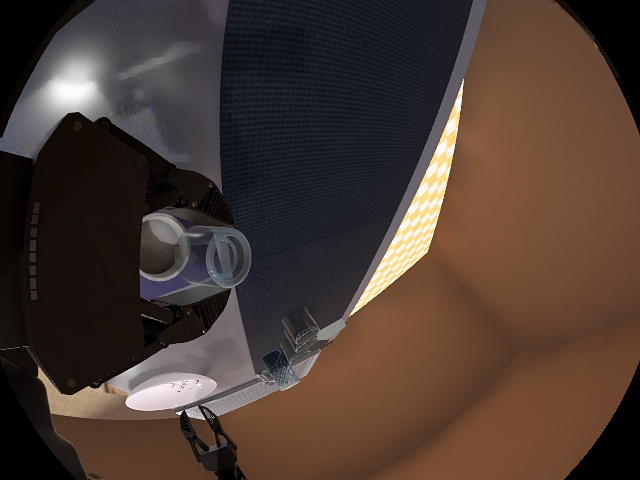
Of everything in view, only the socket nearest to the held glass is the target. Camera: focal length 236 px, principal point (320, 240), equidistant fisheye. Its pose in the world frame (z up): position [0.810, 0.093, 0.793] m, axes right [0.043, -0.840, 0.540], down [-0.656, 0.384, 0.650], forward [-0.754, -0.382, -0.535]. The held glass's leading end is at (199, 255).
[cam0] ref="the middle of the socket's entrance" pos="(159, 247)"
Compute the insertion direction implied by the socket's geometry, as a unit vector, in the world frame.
[-0.52, 0.40, -0.75]

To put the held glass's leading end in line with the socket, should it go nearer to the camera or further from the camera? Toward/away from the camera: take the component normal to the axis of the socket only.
Nearer

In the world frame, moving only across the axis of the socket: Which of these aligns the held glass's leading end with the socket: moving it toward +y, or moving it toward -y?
+y

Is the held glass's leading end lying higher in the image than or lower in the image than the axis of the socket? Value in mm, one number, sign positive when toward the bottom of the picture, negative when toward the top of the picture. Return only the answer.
3.0

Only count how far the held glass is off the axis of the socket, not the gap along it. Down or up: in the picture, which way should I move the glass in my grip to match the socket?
up

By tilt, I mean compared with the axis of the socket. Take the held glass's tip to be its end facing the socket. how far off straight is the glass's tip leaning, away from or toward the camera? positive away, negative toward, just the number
-13°

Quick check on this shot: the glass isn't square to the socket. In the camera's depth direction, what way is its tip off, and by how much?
Toward the camera, 13°

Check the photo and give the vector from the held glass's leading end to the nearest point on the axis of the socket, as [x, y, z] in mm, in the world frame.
[22.7, 24.8, -2.6]

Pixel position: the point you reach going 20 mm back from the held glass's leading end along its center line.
(212, 256)

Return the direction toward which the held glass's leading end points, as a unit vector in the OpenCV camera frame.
[-0.89, -0.01, 0.45]

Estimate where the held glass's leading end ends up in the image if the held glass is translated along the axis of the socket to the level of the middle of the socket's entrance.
(195, 254)
